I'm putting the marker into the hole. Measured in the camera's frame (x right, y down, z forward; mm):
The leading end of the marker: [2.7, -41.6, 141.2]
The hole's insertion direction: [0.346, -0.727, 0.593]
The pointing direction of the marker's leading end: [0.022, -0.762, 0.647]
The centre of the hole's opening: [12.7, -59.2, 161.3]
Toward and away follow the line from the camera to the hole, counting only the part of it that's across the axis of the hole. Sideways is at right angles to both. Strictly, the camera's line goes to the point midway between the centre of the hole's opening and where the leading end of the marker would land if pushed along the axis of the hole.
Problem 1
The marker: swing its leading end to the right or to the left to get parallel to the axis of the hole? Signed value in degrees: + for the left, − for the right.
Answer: -16.7

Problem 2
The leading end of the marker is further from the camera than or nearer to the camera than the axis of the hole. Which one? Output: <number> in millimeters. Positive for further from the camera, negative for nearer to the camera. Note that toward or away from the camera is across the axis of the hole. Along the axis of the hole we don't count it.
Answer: -3.9

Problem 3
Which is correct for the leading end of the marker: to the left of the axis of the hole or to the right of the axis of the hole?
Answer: left

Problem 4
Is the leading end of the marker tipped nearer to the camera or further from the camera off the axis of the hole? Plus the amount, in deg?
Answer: further, 9.3°
